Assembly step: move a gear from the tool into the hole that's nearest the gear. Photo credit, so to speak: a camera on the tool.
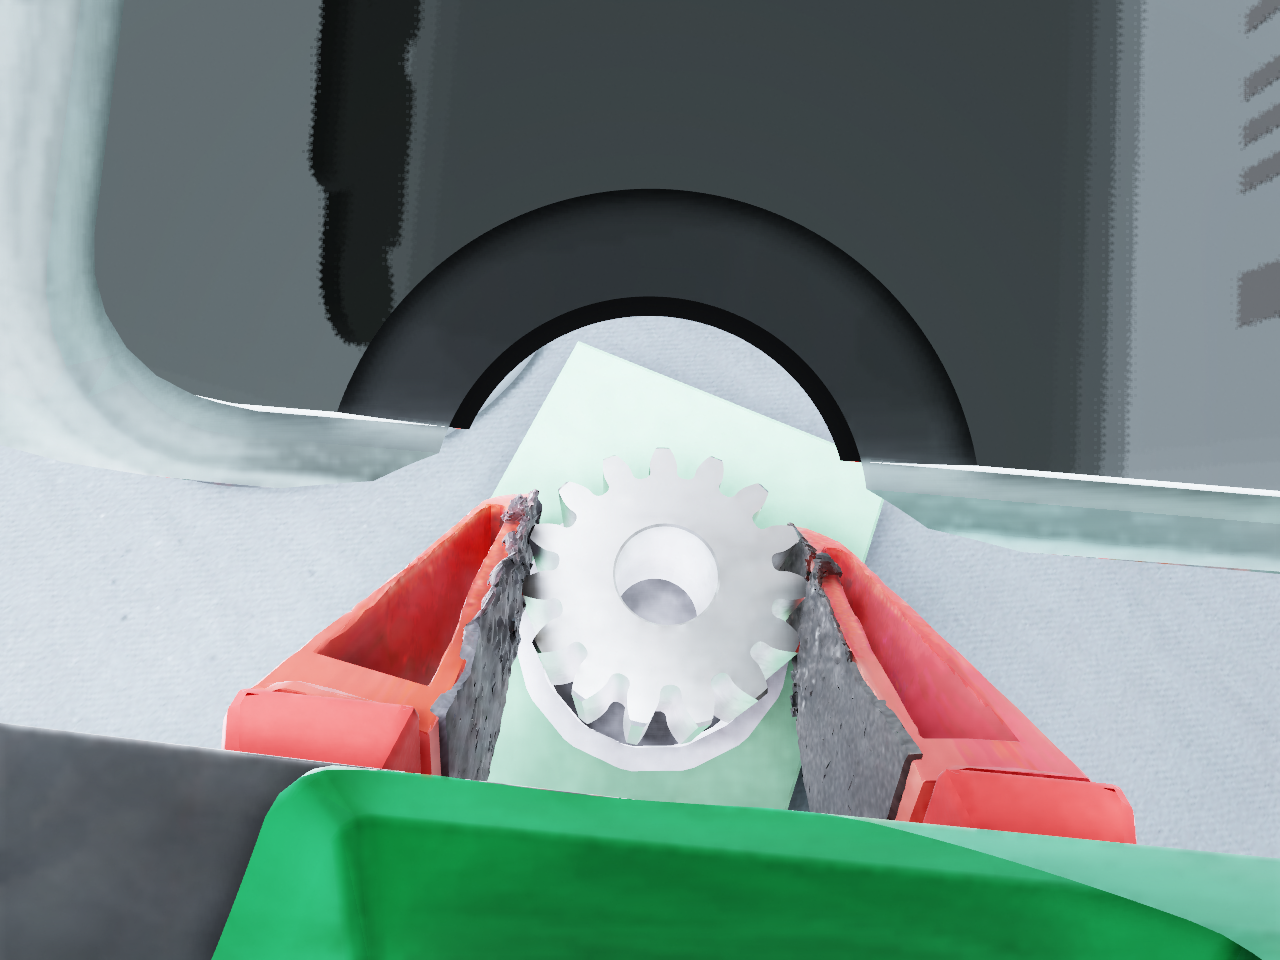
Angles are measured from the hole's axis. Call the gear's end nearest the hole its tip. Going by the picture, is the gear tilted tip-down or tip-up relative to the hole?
tip-down

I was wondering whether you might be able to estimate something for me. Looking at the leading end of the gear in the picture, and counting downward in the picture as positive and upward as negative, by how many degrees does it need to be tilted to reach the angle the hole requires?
-6°
